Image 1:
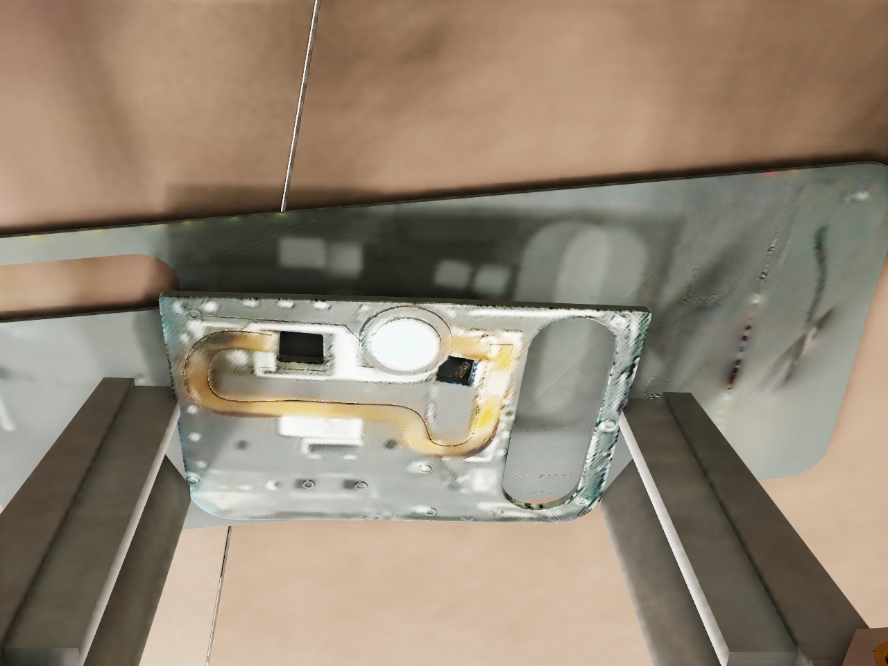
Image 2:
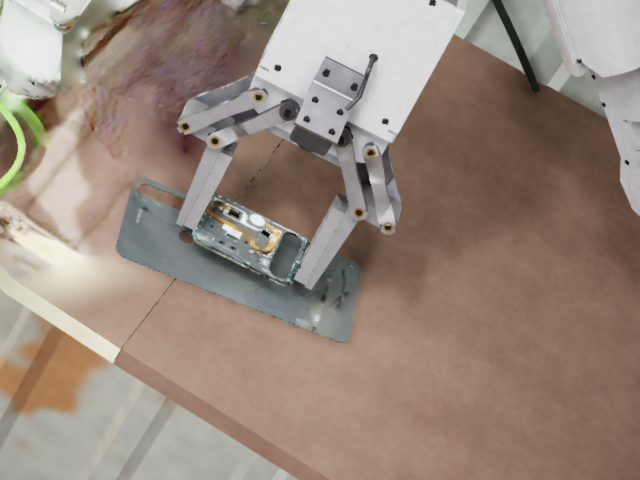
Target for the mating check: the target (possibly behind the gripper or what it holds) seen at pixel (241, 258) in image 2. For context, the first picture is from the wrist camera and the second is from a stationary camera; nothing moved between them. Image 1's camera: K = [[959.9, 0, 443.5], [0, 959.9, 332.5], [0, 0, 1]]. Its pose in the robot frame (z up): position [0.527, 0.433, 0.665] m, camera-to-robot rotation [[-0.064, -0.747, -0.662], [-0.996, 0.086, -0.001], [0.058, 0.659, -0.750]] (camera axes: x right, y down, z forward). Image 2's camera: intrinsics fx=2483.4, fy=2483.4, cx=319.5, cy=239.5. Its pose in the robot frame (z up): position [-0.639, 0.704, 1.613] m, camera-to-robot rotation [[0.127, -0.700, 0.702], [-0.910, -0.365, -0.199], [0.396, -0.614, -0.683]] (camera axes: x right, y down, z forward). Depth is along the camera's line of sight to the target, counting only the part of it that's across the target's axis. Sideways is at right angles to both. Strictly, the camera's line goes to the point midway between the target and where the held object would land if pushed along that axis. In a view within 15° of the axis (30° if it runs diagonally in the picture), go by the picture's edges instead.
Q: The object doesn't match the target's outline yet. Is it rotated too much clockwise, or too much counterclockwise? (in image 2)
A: It's rotated too much clockwise.

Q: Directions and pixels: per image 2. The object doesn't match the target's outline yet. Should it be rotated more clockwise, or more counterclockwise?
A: It should be rotated more counterclockwise.

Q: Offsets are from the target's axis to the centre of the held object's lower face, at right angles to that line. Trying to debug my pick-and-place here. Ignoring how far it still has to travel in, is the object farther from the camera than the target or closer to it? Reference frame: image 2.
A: Farther

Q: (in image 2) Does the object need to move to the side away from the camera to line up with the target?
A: No

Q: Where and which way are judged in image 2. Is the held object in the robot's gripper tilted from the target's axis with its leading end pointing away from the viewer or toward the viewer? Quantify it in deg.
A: 1.2° toward

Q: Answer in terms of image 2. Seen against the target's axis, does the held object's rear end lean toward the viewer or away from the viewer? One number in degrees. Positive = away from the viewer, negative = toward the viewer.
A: 1.2
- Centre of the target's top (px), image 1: (405, 379)
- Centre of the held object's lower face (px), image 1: (403, 416)
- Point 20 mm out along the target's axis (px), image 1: (409, 470)
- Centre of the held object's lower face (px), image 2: (249, 240)
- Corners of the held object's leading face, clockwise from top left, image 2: (209, 191), (309, 241), (290, 290), (188, 240)
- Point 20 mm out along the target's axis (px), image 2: (253, 238)
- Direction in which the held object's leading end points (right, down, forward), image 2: [-0.39, 0.64, 0.67]
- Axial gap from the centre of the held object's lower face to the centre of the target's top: 12.9 mm
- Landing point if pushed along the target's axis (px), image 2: (241, 253)
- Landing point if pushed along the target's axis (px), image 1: (401, 360)
